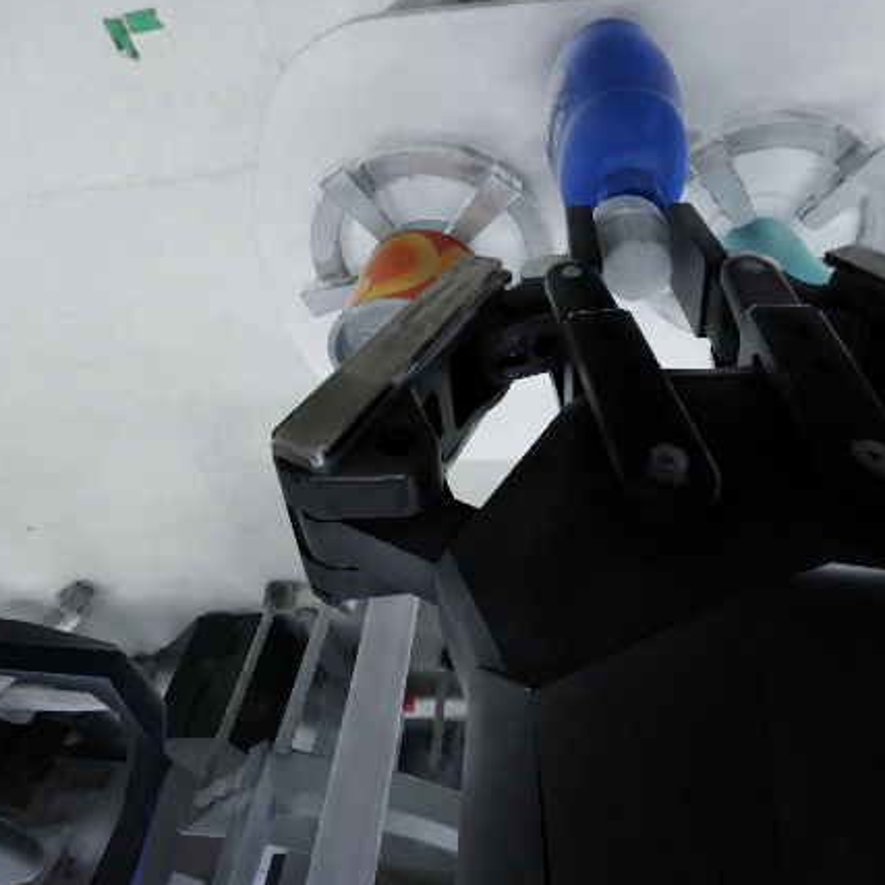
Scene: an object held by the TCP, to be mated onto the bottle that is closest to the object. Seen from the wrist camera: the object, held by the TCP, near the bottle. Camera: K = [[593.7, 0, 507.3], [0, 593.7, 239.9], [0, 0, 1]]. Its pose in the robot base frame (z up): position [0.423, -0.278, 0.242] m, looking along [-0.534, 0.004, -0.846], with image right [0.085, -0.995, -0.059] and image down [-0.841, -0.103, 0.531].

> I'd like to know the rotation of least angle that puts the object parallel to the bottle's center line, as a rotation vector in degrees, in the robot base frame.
[-1, -6, 0]
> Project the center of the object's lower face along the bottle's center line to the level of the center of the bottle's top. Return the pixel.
(622, 227)
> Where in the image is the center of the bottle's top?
(632, 212)
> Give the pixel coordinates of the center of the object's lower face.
(623, 232)
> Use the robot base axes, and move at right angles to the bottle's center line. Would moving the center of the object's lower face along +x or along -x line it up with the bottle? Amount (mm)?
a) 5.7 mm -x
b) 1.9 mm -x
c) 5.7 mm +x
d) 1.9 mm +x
c
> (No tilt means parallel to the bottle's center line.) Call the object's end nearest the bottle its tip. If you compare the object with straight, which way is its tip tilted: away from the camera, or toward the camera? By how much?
Away from the camera, 5 degrees
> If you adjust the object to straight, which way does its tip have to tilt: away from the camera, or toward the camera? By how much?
Toward the camera, 5 degrees
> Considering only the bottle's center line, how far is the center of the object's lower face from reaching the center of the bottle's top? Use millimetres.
3.0 mm
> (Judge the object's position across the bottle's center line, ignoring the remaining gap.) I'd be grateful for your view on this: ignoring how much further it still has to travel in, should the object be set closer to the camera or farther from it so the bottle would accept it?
closer
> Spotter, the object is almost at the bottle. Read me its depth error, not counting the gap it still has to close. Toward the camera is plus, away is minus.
-4.6 mm
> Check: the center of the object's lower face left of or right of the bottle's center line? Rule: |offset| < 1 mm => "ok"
left
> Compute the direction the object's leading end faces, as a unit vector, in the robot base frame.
[-0.10, 0.02, -0.99]
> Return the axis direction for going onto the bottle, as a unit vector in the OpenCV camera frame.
[0.06, -0.53, 0.85]
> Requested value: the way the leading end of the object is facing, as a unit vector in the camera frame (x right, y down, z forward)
[0.03, -0.44, 0.90]
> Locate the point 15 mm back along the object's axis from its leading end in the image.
(631, 256)
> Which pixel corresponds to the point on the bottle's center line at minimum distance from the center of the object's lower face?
(633, 217)
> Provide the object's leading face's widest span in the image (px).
84
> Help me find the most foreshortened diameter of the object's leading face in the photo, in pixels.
73
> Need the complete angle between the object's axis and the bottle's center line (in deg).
6
